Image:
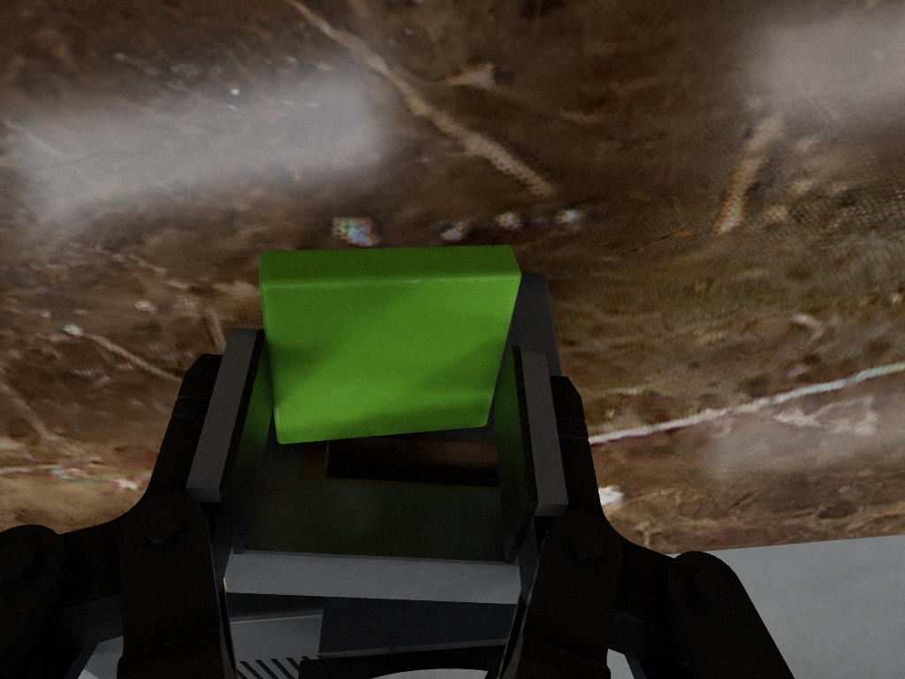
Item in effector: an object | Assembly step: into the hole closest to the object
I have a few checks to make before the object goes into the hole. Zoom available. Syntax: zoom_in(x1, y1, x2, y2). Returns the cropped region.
zoom_in(160, 60, 650, 550)
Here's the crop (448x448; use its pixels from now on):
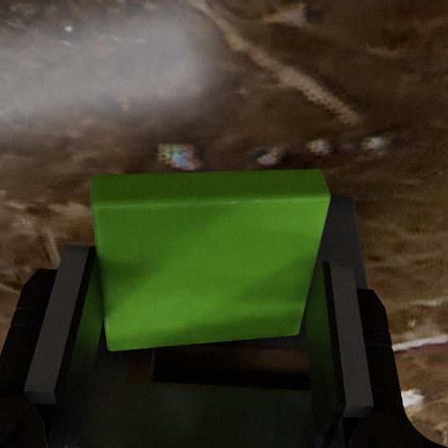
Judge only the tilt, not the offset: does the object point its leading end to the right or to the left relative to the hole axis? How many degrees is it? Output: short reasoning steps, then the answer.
Leading end at (204, 329)
30 mm back along its center line: (210, 247)
If it were straight, that would be at (211, 247)
The difference has a component of 1.0 px to the left
At about 4.51 px/mm, that's 1.0 / 4.51 = 0.2 mm
Its tail end leans asin(0.2 / 30) = 0° that way
So: 0°
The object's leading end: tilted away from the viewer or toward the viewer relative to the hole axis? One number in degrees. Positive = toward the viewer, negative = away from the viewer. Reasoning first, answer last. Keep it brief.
If it were straight, the object would be seen about 37° from end-on
It's seen about 37° from end-on
Its tail end leans 37 - 37 = 0°
So: 0
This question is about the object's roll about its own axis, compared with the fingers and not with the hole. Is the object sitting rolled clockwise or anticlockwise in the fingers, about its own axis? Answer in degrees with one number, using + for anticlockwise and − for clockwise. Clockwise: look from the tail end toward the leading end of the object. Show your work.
Across its leading end, its midline runs from (106, 337) to (295, 321)
Square in the fingers, that would run from (108, 323) to (297, 334)
So it's rolled about 10° anticlockwise
So: 10
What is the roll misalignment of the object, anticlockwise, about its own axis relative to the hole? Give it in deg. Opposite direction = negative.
10
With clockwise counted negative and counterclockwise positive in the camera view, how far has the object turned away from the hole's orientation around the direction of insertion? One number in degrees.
+10°
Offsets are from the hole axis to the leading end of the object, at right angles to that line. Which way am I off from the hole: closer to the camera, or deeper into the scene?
Deeper into the scene.
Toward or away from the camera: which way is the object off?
Away from the camera
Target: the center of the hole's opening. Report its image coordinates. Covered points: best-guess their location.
(250, 367)
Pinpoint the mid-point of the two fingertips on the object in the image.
(209, 294)
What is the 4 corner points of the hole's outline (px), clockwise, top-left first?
(154, 342), (343, 354), (347, 392), (148, 381)
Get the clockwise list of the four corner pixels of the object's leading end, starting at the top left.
(106, 321), (291, 307), (299, 336), (107, 353)
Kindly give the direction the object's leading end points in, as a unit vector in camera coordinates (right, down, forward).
[-0.12, 0.69, 0.72]
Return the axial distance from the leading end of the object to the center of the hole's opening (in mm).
7.4
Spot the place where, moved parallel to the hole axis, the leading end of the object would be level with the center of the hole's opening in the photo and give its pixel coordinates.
(202, 346)
